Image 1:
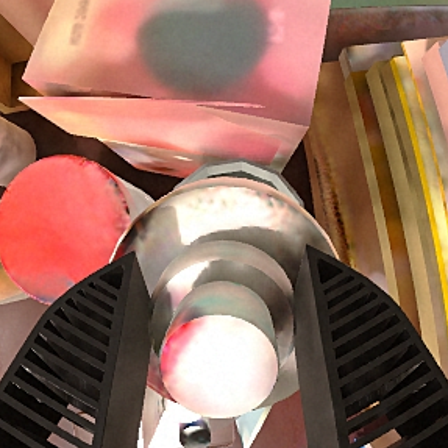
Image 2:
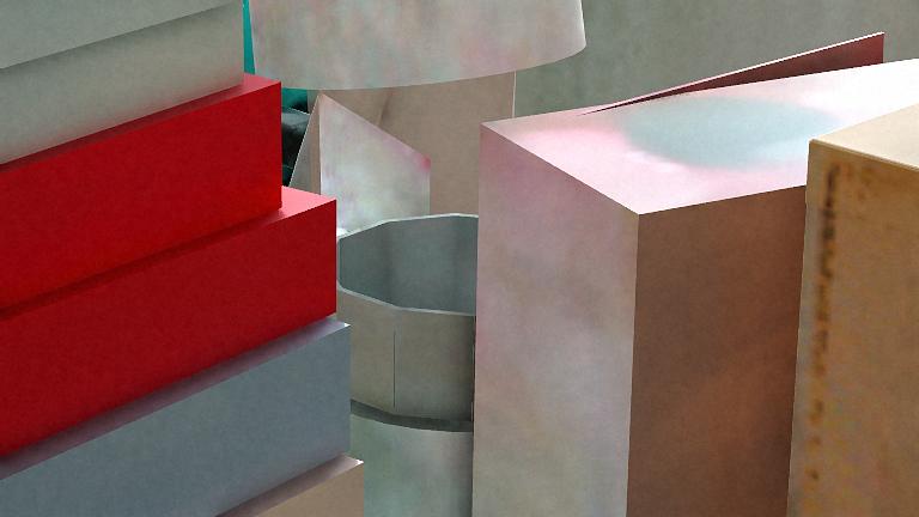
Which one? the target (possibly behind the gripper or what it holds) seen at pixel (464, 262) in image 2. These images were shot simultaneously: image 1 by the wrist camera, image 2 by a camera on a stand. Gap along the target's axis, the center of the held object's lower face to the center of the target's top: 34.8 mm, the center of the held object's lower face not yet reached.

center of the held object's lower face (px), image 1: (226, 284)
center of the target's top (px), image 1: (234, 232)
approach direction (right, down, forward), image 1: [0.03, 0.12, 0.99]
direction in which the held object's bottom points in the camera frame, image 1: [0.03, -0.06, 1.00]
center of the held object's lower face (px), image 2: (420, 59)
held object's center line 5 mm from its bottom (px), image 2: (418, 33)
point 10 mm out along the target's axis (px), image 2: (465, 210)
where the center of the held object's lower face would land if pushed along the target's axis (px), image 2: (418, 236)
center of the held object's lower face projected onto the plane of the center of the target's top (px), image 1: (228, 275)

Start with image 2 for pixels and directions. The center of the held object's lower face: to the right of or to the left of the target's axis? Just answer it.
left

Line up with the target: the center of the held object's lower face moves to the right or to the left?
right

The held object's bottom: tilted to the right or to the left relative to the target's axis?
right

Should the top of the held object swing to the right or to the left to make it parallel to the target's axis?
right

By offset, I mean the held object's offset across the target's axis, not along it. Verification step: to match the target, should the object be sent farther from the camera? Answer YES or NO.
NO

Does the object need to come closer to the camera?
Yes.

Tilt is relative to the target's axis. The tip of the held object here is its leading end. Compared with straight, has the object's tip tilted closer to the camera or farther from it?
Closer to the camera.

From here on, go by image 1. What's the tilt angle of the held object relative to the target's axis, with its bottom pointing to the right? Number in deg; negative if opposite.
0.0

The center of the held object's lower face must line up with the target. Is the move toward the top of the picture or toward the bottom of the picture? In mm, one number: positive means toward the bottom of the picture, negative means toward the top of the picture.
-16.0

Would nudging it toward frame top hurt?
No
